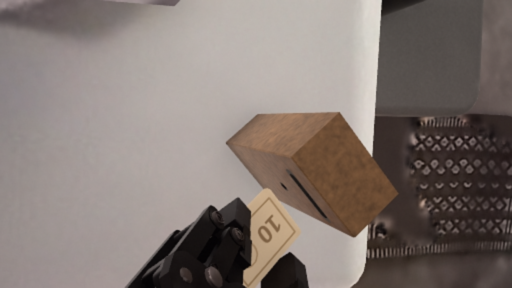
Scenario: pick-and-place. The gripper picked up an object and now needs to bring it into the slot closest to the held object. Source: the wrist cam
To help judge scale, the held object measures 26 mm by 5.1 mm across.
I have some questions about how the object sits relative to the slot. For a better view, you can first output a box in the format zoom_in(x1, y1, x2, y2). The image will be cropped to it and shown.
zoom_in(220, 120, 350, 250)
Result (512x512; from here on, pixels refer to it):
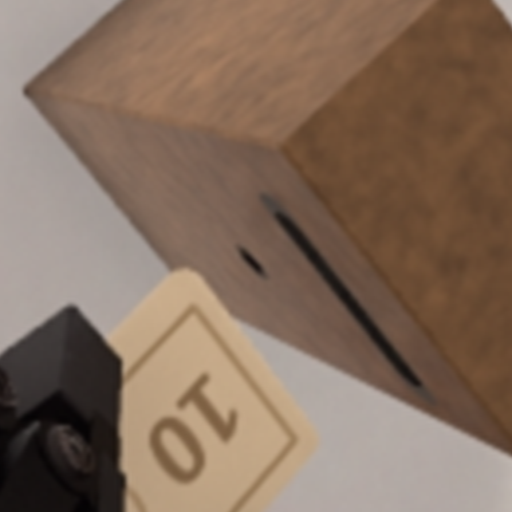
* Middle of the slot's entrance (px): (348, 300)
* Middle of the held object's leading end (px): (252, 352)
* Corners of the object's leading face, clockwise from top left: (174, 264), (197, 261), (331, 439), (306, 437)
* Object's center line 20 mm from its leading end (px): (135, 481)
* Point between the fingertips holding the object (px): (141, 472)
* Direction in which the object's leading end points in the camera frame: [0.64, -0.60, 0.47]
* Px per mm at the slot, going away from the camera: 1.9
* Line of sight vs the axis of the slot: 78.0°
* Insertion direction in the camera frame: [0.73, -0.65, 0.20]
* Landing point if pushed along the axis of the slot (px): (329, 279)
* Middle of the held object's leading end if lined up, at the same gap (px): (272, 373)
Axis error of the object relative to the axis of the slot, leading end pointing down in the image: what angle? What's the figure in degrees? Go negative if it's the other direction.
-4.1
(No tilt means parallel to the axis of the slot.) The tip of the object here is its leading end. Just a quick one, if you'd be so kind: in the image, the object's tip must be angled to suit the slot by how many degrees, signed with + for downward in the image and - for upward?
+4.1°
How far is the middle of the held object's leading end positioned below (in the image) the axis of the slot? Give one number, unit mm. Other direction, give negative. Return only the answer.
-3.2
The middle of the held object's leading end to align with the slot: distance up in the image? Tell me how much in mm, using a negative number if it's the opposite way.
-3.2
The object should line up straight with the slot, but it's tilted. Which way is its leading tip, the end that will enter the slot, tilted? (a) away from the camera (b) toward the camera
a
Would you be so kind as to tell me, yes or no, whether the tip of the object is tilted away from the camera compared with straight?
Yes
